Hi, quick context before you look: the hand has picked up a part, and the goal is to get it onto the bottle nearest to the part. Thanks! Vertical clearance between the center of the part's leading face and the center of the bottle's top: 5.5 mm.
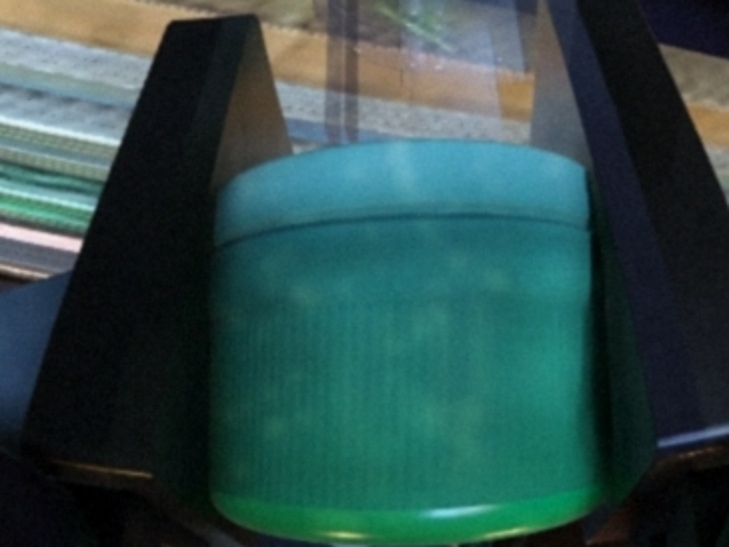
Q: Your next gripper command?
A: Tilt the part's tail end 4 deg toward the viewer, pivoting on its leading end. Shift the part 4.3 mm to the right and 1.7 mm away from the viewer. Then guide it straight on.
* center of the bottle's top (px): [463, 143]
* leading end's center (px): [406, 209]
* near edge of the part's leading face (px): [392, 136]
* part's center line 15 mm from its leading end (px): [411, 432]
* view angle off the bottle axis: 64 deg
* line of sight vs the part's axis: 73 deg
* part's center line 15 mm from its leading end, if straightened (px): [410, 432]
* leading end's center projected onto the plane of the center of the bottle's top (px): [404, 137]
